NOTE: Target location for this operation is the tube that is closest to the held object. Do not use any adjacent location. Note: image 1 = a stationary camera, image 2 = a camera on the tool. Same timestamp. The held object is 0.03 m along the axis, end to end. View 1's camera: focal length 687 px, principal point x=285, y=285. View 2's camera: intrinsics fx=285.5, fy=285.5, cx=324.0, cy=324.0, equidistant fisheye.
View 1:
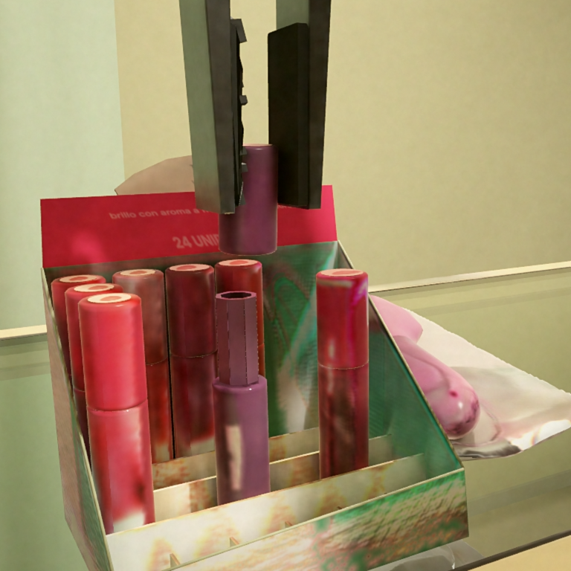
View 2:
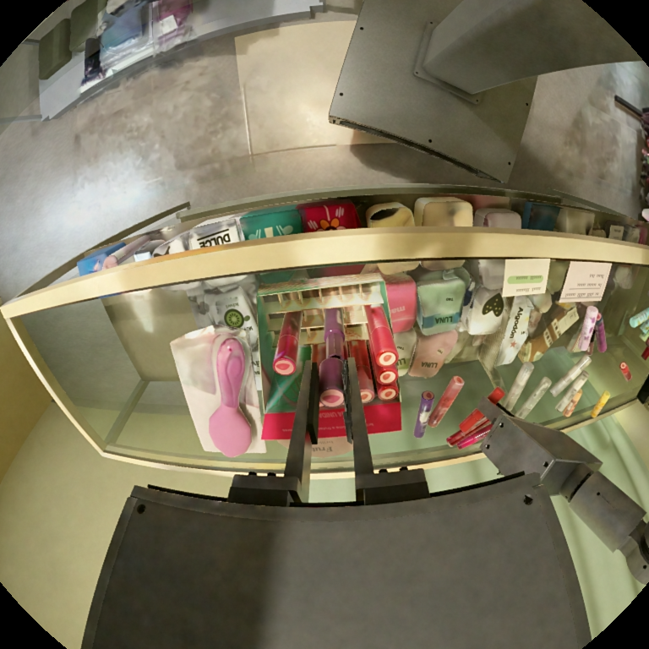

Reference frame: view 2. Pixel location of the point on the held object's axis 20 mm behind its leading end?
x=332, y=386
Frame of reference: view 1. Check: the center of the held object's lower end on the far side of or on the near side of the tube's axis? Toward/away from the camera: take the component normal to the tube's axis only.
near side
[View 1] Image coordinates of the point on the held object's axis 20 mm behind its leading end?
x=247, y=181
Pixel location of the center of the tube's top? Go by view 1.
x=236, y=295
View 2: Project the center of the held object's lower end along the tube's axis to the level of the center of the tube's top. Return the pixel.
x=332, y=354
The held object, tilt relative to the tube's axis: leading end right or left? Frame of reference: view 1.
left
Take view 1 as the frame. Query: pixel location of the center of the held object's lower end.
x=247, y=250
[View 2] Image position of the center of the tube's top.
x=335, y=360
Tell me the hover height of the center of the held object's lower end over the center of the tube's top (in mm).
14.2
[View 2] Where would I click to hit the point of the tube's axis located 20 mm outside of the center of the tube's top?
x=335, y=379
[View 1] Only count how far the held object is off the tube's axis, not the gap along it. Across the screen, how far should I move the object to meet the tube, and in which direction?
3.9 mm to the left
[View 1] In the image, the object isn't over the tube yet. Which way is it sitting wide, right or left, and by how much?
Right, 3.9 mm
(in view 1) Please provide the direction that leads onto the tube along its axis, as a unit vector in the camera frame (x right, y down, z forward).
[0.02, 0.98, 0.19]
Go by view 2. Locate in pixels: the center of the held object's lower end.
x=332, y=367
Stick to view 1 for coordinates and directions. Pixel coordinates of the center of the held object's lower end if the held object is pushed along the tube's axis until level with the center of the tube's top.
x=249, y=297
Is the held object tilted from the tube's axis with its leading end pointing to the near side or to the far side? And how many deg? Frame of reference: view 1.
4 deg to the far side
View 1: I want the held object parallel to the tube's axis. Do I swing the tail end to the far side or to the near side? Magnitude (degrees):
4 deg to the far side
